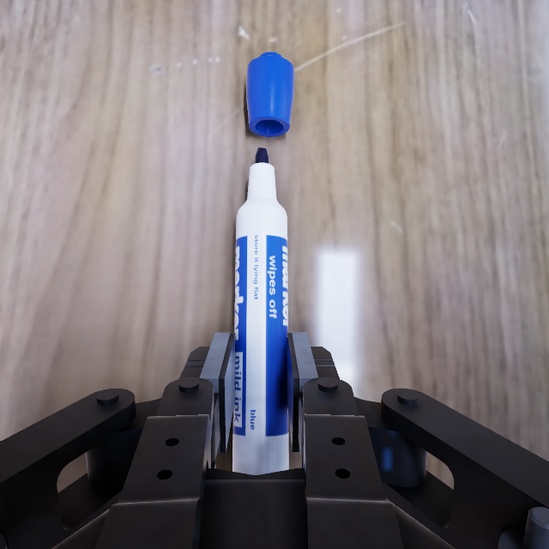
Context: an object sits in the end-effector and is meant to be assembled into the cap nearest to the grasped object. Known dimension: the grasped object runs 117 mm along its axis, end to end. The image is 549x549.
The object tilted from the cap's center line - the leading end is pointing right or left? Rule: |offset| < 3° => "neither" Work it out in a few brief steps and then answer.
Leading end at (260, 145)
50 mm back along its center line: (259, 280)
If it were straight, that would be at (256, 279)
The difference has a component of 3.0 px right
At about 2.88 px/mm, that's 3.0 / 2.88 = 1.0 mm
Its back end leans asin(1.0 / 50) = 1° that way, so its leading end points left
=> neither

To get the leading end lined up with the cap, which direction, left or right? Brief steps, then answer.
Leading end at (260, 145), cap at (269, 127)
Gap along the axis ≈ 7.5 mm
Pushed straight in, it lands at (261, 127)
Its miss has a component of 8.1 px left
Scale that way ≈ 2.7 px/mm
Offset = 8.1 / 2.7 = 3.0 mm
=> Right

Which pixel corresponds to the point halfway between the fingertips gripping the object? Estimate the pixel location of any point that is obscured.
(261, 367)

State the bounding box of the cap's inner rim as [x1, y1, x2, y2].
[255, 120, 283, 134]

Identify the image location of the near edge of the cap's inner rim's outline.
(269, 120)

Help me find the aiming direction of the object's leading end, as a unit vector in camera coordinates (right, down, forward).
[0.00, -0.98, 0.18]
